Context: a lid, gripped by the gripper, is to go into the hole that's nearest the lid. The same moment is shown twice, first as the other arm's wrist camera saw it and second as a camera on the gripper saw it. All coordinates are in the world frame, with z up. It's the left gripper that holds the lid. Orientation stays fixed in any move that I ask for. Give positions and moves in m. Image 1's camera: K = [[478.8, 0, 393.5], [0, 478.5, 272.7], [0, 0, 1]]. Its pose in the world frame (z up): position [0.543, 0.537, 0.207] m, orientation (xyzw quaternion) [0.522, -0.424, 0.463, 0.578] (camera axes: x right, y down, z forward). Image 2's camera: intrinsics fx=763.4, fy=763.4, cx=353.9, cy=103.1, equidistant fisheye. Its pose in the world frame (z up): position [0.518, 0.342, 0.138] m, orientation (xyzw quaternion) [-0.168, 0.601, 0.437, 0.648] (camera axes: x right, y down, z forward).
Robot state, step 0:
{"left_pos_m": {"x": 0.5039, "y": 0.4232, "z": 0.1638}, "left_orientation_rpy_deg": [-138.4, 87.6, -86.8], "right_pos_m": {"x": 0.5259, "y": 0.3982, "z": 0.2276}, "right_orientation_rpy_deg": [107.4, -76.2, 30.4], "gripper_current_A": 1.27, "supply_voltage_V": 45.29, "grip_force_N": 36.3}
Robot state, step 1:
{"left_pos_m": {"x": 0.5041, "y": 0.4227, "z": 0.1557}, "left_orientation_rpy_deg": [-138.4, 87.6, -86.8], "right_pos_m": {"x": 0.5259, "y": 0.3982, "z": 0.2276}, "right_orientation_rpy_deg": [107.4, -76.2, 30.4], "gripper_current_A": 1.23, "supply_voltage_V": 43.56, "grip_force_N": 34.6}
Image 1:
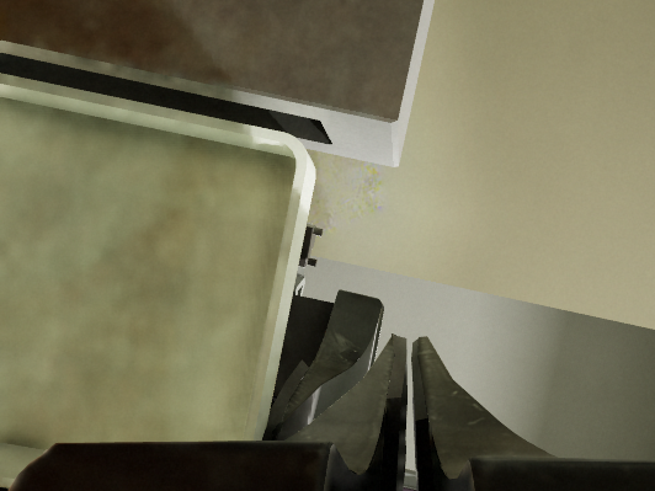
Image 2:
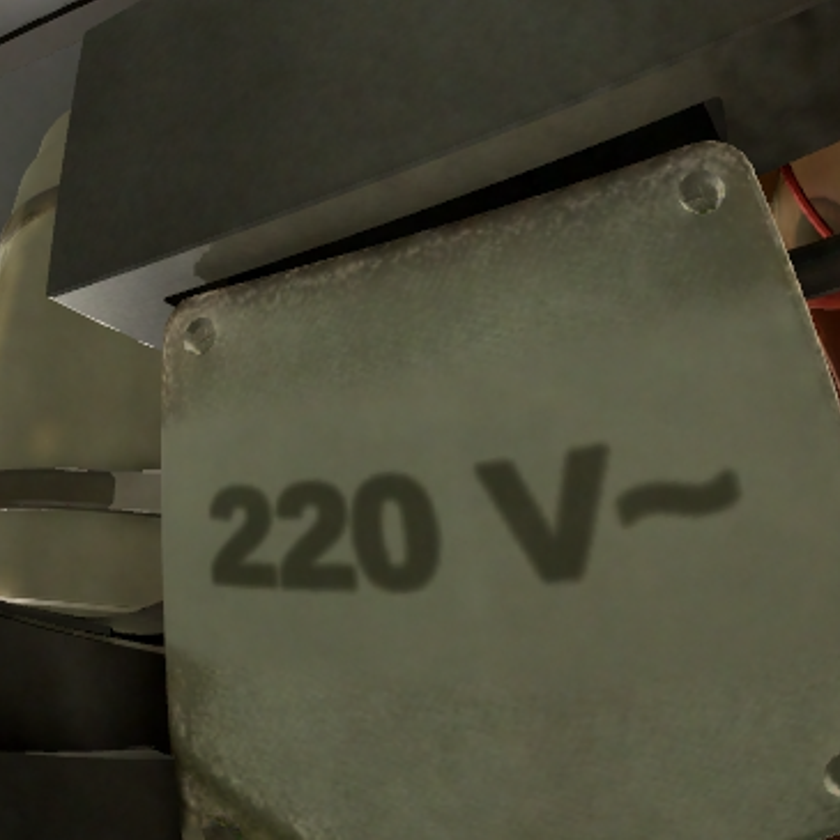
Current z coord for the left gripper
0.1557

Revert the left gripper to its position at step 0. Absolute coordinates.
{"x": 0.5039, "y": 0.4232, "z": 0.1638}

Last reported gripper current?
1.23 A

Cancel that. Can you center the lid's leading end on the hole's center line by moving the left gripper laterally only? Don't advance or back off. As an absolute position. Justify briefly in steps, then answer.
Now at {"x": 0.5041, "y": 0.4227, "z": 0.1557}
Move by {"x": 0.0000, "y": 0.0023, "z": 0.0009}
x: 0.5041 + 0.0000 = 0.5041
y: 0.4227 + 0.0023 = 0.4250
z: 0.1557 + 0.0009 = 0.1566
Final answer: {"x": 0.5041, "y": 0.4250, "z": 0.1566}
